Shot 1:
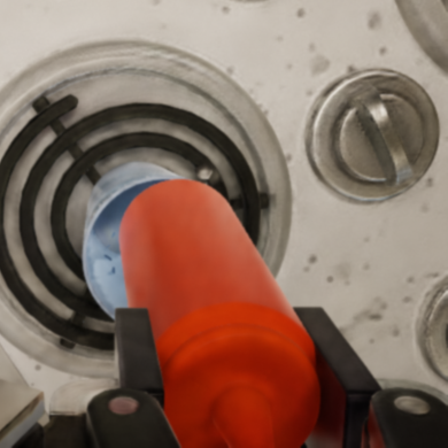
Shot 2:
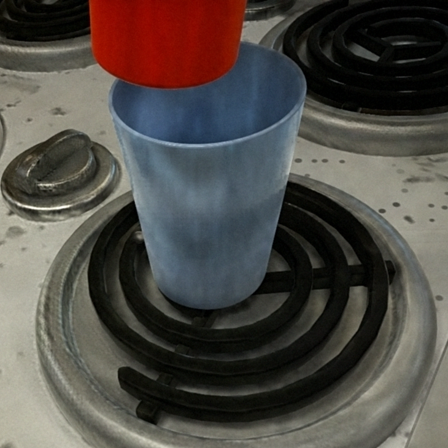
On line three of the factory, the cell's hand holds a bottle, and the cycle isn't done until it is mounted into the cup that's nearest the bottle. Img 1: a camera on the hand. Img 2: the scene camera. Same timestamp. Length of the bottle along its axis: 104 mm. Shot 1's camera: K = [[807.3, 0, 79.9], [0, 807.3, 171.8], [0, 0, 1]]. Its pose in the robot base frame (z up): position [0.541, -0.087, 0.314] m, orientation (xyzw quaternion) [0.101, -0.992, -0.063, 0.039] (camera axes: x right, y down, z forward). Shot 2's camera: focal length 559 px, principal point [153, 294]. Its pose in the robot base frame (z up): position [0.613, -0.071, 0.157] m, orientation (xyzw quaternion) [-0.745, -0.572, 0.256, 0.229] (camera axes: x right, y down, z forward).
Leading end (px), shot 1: [177, 234]
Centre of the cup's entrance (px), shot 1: [163, 256]
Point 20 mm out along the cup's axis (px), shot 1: [175, 274]
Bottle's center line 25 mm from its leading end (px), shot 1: [189, 268]
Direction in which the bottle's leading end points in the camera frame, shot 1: [-0.01, -0.27, 0.96]
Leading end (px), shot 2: [164, 54]
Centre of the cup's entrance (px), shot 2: [205, 88]
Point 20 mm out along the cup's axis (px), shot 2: [201, 3]
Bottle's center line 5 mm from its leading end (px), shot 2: [165, 32]
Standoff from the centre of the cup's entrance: 10.6 mm
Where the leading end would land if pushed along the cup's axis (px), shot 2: [169, 96]
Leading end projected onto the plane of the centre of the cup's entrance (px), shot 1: [171, 226]
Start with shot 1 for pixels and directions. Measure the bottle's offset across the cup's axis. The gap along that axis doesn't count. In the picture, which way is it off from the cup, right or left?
right
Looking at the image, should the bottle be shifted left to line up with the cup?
Yes
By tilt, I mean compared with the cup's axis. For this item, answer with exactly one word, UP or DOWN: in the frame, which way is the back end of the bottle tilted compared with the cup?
DOWN
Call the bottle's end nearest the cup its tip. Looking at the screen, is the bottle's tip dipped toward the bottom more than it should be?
No
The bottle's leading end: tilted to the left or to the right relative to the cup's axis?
Right
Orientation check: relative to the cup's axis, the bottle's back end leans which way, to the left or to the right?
Left
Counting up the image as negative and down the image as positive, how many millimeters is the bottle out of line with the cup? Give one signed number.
-9.0 mm
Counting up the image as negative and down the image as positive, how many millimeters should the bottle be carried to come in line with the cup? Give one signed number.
+9.0 mm
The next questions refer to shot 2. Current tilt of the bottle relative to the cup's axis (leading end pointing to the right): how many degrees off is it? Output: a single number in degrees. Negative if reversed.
-9
